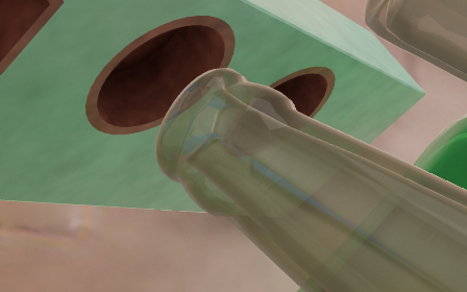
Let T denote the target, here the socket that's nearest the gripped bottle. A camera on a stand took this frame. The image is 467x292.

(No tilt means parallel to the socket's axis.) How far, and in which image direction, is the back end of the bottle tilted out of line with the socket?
20° to the right
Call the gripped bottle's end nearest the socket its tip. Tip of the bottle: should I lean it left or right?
Right.
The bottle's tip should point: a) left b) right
b
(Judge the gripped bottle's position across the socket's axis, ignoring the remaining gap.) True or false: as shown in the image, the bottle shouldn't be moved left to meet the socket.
False
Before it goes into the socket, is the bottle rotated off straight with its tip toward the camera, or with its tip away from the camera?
It's rotated with its tip away from the camera.
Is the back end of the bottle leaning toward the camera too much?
Yes
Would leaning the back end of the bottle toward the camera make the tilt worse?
Yes
